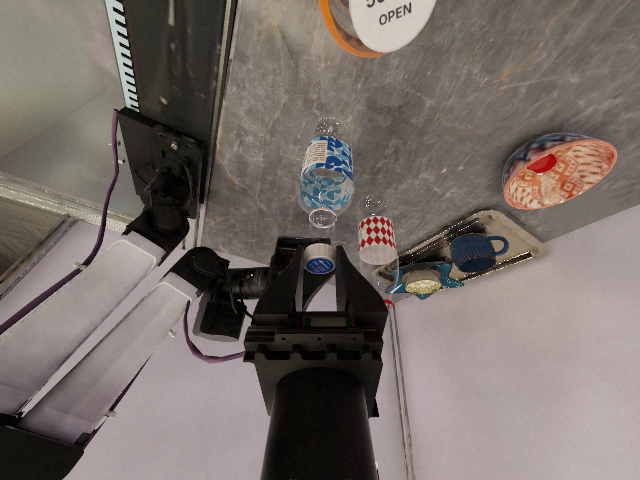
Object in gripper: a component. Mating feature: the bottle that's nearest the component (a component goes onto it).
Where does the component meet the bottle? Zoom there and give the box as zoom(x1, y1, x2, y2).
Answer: zoom(270, 190, 370, 290)
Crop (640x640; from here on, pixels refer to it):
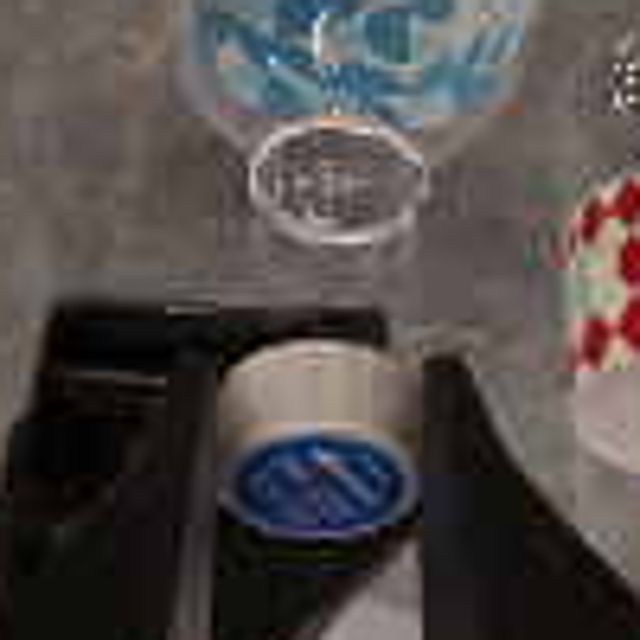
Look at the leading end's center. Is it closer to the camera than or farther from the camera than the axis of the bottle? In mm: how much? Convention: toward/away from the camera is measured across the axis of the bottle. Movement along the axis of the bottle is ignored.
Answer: 0 mm
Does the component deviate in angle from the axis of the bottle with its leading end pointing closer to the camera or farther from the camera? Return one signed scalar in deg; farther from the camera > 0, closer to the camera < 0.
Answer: 4
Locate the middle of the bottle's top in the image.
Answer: [331, 257]
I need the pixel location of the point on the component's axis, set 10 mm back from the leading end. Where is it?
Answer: [319, 459]
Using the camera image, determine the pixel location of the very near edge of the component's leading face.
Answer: [325, 340]
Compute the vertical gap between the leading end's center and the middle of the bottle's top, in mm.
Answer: 28 mm
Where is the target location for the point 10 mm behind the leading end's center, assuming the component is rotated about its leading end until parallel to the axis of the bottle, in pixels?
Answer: [314, 462]
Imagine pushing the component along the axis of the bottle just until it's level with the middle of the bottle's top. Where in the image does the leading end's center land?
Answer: [332, 257]
